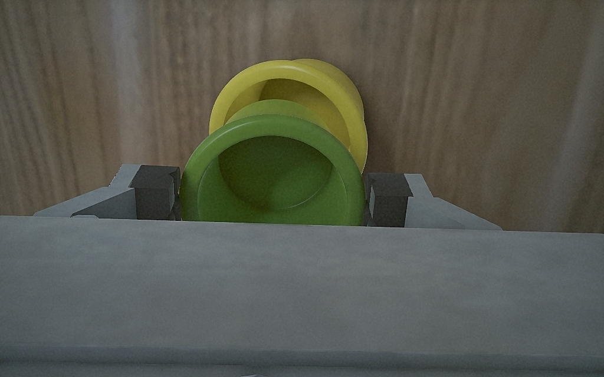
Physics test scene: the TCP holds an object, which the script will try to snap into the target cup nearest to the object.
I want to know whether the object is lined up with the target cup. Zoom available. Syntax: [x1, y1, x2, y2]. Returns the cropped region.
[200, 30, 420, 250]
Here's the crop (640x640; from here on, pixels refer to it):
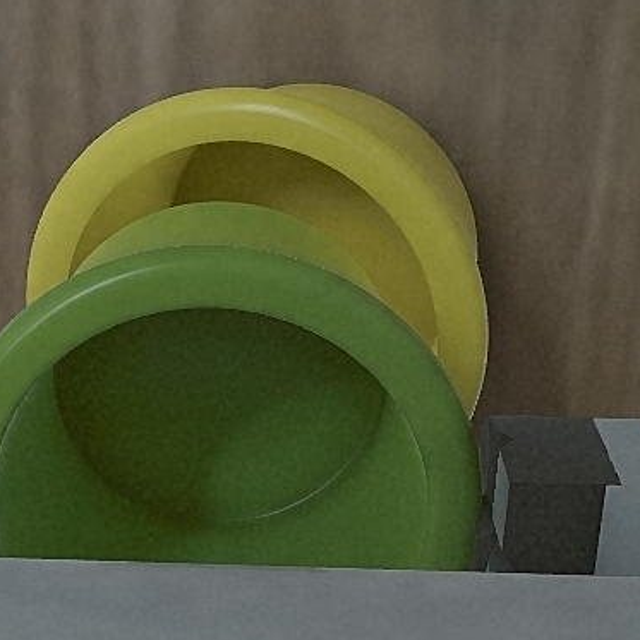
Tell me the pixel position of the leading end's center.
(221, 369)
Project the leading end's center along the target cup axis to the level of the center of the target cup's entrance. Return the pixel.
(240, 346)
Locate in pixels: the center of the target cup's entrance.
(246, 332)
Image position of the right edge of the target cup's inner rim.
(437, 349)
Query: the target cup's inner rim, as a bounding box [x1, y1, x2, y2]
[64, 140, 437, 507]
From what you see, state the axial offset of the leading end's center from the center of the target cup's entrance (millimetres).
7.7 mm
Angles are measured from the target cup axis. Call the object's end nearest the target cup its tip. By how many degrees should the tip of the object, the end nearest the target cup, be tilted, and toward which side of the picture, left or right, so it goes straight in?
15° to the right
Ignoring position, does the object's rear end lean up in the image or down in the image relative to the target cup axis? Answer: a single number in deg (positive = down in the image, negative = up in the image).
+1
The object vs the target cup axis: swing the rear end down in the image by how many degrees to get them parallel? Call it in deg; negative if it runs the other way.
-1
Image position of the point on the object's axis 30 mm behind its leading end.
(212, 486)
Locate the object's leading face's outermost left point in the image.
(45, 370)
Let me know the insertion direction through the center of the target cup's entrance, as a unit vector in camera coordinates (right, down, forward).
[0.25, -0.40, 0.89]
